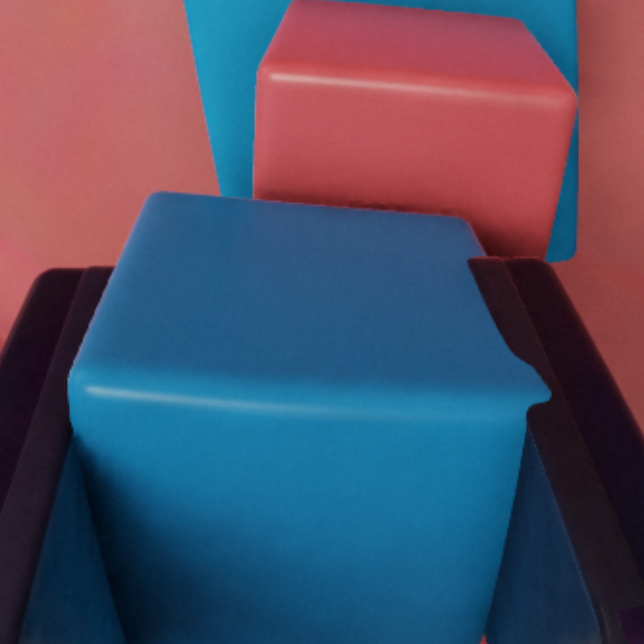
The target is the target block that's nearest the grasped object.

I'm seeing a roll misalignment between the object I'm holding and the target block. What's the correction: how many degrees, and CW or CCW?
2° CCW
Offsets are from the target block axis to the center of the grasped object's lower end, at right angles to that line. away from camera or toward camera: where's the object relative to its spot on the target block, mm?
away from camera, 10.6 mm
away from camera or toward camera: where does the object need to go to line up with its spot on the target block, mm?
toward camera, 10.6 mm
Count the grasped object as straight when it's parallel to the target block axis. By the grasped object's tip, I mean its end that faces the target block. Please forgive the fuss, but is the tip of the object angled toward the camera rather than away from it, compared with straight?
No
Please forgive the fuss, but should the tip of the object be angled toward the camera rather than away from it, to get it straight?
Yes
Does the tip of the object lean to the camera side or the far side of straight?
It leans to the far side, by 5°.
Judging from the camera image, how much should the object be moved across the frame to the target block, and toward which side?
9.7 mm toward the right
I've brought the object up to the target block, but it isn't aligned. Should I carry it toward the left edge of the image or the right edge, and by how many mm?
The right edge, 9.7 mm
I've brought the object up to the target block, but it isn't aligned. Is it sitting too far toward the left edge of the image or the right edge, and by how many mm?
The left edge, 9.7 mm
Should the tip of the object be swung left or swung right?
It should be swung right.
